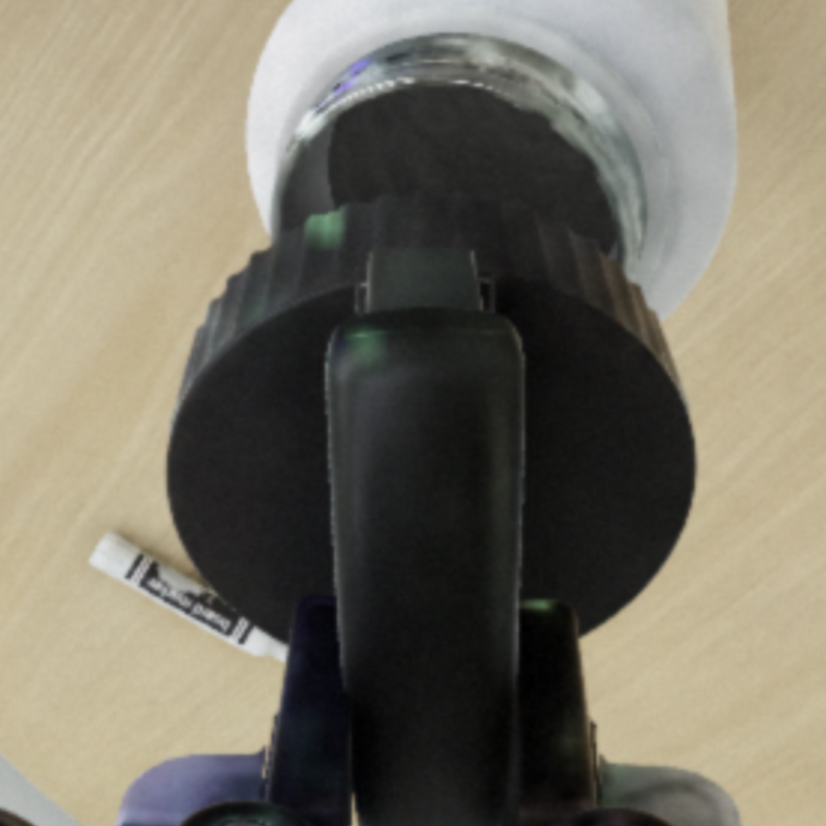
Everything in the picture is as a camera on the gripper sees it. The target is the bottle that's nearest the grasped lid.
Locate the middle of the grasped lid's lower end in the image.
(428, 408)

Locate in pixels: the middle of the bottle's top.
(443, 250)

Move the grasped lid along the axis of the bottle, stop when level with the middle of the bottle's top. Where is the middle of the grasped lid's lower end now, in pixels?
(462, 325)

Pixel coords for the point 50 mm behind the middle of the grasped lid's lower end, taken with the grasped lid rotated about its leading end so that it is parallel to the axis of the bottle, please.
(322, 655)

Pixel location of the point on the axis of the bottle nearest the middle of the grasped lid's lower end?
(406, 328)

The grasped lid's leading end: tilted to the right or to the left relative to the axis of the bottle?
left

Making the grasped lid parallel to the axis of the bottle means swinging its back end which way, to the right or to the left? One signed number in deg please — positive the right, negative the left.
-12.7

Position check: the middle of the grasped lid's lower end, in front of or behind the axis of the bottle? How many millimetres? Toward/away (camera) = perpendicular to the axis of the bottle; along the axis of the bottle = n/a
behind, 11.1 mm

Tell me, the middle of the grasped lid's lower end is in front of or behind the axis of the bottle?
behind

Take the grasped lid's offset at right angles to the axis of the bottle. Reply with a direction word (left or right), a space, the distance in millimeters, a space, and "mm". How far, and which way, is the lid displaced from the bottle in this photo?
right 7.3 mm

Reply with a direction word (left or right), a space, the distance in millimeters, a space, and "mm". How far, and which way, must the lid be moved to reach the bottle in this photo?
left 7.3 mm
